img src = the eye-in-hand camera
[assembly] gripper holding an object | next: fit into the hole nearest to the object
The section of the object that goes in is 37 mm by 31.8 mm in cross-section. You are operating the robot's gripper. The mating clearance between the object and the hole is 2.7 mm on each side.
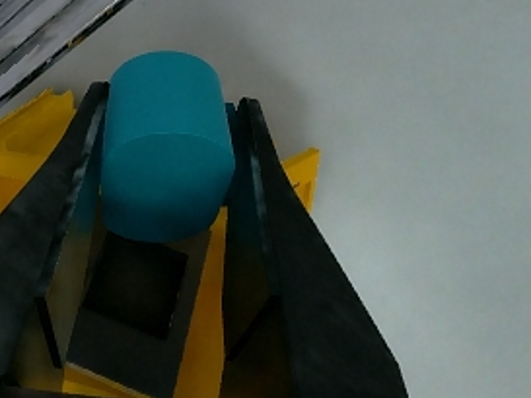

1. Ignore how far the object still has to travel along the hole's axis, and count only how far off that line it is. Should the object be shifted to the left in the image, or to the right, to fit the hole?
It should be shifted to the left.

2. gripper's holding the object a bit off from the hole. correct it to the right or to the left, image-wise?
to the left

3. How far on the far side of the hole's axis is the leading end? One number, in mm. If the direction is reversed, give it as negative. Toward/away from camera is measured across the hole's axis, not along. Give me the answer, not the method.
10.0

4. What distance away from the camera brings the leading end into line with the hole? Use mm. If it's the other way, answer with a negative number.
-10.0

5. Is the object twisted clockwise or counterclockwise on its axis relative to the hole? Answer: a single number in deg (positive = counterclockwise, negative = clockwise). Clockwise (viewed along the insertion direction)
19
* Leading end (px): (154, 200)

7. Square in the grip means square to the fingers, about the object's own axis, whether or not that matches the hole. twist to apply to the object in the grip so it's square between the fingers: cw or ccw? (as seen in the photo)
cw

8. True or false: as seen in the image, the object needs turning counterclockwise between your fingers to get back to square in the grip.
False

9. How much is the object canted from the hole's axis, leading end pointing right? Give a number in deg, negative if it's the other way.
-1
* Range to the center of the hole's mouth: 23.1 cm
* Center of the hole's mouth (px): (135, 278)

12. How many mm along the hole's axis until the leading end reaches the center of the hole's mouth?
Unclear at this size: roughly 45 to 69 mm. A closer look would help.
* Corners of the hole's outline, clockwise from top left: (110, 225), (188, 255), (166, 341), (77, 305)
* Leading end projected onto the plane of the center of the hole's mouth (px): (145, 257)

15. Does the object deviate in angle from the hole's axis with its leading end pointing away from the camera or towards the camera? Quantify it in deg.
Towards, 4°
